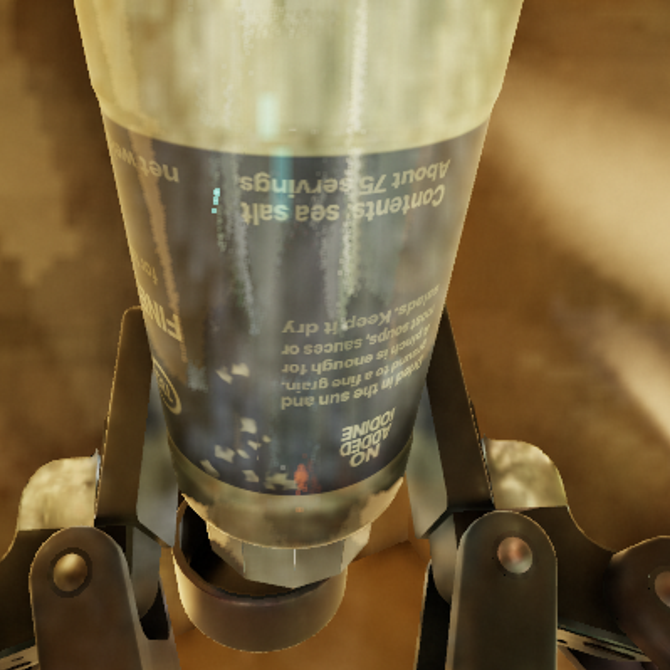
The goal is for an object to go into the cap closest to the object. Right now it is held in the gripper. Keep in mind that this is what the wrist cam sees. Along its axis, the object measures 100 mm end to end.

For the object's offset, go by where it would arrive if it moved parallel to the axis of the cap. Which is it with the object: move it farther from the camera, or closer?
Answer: Move it farther from the camera, 4 mm.
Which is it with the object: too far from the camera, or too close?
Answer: Too close to the camera, 4 mm.
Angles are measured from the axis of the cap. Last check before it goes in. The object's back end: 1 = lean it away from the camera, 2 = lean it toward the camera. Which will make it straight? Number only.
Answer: 1
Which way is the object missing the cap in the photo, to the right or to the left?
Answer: It's missing it to the right.
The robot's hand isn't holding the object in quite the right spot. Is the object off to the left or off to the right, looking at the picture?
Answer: It's off to the right.
